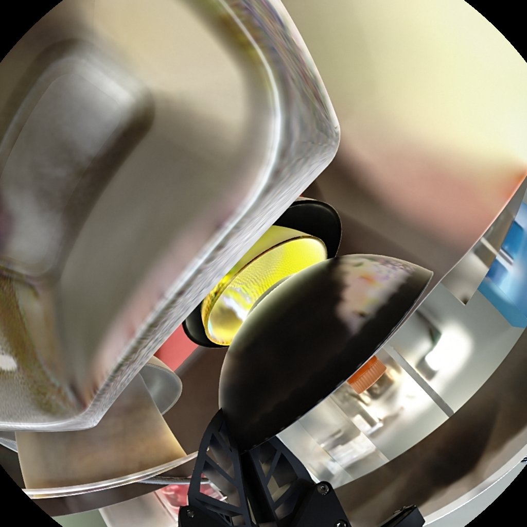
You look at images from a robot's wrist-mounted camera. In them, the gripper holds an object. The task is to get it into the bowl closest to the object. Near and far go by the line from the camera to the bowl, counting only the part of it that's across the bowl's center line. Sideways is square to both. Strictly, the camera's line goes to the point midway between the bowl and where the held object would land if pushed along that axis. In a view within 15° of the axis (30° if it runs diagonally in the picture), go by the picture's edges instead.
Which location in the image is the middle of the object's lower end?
[278, 304]
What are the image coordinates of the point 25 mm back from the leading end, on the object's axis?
[299, 327]
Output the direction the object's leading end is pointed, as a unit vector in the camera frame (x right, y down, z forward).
[-0.60, -0.60, 0.54]
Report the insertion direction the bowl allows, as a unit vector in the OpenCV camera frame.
[-0.58, -0.61, 0.54]
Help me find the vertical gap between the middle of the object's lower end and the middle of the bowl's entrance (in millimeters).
5.3
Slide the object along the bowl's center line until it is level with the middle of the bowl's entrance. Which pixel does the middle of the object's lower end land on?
[274, 299]
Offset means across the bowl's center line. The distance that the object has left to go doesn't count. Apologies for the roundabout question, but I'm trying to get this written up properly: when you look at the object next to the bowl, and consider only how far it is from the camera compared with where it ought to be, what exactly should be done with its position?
Move it closer to the camera
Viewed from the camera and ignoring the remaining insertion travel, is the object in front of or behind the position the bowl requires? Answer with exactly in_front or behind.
behind
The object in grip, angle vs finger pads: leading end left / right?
Left
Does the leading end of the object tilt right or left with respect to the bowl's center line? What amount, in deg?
1° left
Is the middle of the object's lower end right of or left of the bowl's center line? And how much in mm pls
0.3 mm right
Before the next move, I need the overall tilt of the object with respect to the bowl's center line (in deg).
1
